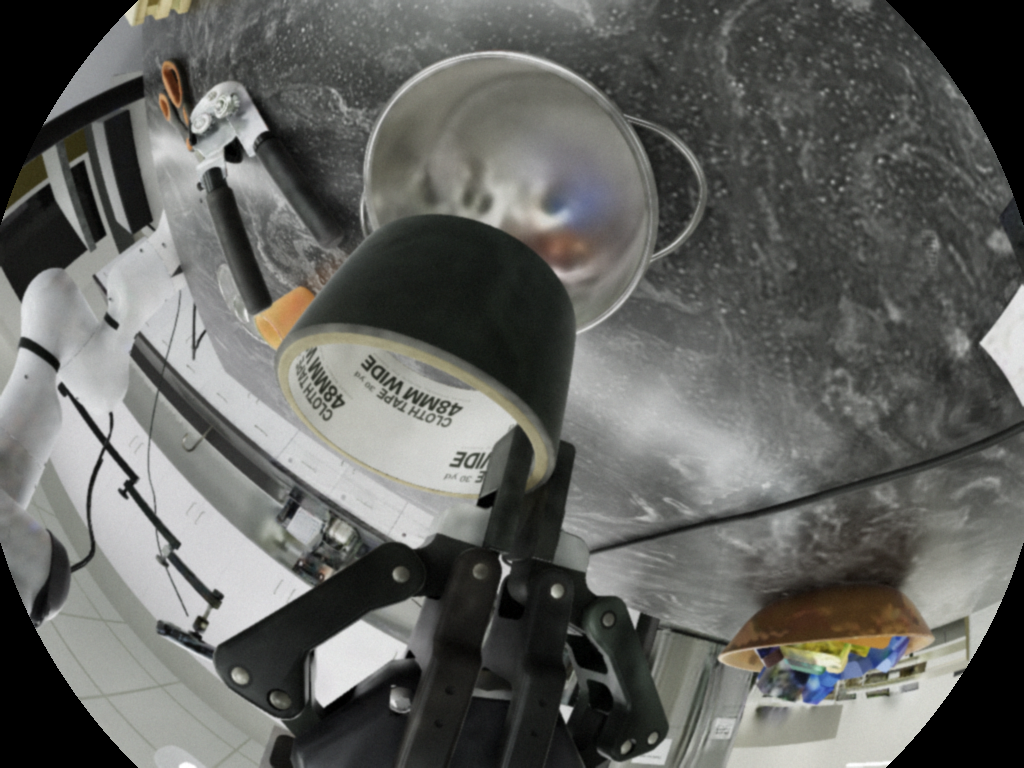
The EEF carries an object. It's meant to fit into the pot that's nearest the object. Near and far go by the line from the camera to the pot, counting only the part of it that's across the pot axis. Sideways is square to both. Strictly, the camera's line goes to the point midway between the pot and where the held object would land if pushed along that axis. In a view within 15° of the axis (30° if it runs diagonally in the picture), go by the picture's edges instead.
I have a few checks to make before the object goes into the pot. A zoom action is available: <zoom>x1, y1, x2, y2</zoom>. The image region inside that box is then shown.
<zoom>170, 0, 720, 550</zoom>
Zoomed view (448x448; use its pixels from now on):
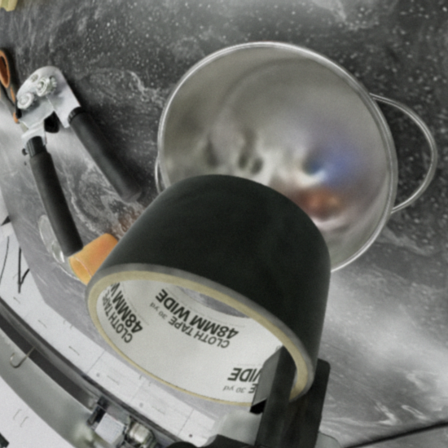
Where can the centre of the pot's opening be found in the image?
[258, 174]
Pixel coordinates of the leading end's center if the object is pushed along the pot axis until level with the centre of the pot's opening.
[260, 230]
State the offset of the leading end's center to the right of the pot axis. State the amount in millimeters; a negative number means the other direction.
20.6
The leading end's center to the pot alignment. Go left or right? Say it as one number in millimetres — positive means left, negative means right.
20.6
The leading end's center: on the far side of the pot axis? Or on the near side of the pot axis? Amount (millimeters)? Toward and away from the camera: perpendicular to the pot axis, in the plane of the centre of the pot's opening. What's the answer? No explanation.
22.9 mm to the far side
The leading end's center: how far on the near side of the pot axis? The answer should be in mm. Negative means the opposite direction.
-22.9
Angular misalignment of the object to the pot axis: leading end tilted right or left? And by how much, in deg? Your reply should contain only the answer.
11 degrees left
